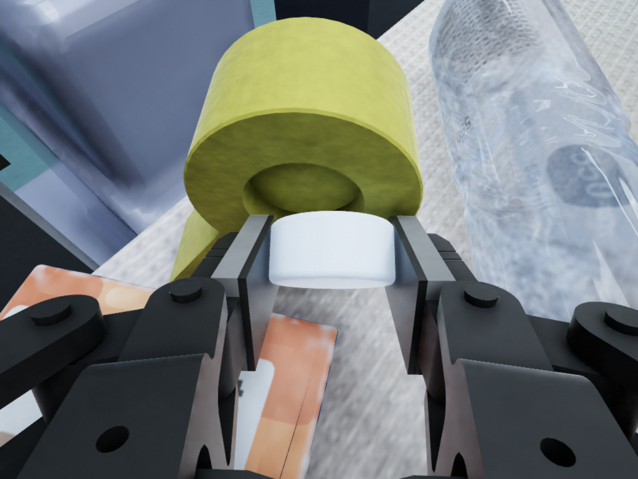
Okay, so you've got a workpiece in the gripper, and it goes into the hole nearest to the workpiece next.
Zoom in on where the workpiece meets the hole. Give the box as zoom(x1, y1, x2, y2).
zoom(200, 40, 530, 370)
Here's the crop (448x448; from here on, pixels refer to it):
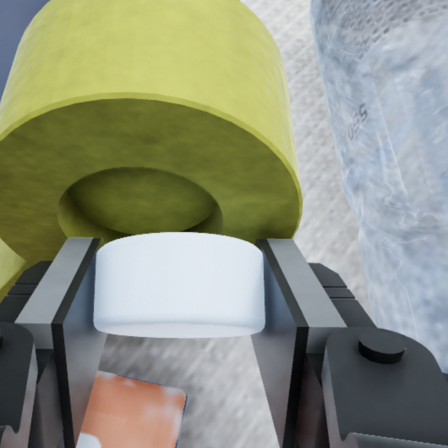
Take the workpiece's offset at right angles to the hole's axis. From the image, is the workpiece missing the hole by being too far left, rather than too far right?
No
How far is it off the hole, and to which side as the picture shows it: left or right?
7.9 mm to the right
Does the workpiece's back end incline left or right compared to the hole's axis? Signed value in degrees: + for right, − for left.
3
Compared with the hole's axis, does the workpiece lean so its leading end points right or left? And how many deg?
left, 3 deg
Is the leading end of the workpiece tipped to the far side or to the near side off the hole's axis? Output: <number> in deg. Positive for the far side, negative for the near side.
-19
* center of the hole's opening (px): (140, 224)
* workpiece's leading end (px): (179, 253)
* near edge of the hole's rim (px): (140, 166)
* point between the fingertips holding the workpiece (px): (178, 295)
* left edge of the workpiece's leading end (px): (96, 252)
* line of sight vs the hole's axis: 54 deg
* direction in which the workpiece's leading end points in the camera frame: [0.01, -0.98, 0.21]
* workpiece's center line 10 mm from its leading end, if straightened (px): (177, 299)
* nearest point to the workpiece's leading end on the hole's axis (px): (138, 251)
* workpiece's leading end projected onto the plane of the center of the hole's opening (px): (179, 226)
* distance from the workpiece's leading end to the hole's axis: 7.9 mm
